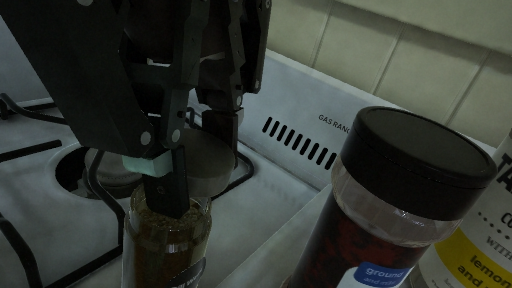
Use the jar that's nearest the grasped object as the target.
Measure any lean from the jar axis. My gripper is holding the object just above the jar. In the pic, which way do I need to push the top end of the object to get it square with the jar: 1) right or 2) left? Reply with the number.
2
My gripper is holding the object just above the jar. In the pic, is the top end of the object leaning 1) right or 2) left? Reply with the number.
1
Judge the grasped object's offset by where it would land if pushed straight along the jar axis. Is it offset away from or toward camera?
Away
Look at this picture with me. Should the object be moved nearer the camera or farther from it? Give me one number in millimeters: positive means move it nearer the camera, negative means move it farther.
+22.6 mm
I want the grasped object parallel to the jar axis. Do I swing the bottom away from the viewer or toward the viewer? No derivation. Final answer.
toward
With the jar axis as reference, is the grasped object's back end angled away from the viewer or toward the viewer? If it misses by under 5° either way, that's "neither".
neither
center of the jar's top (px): (172, 200)
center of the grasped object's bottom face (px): (190, 169)
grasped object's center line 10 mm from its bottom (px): (194, 155)
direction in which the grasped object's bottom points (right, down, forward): [-0.31, 0.80, 0.51]
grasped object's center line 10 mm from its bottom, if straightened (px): (192, 155)
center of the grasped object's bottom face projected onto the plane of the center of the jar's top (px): (189, 174)
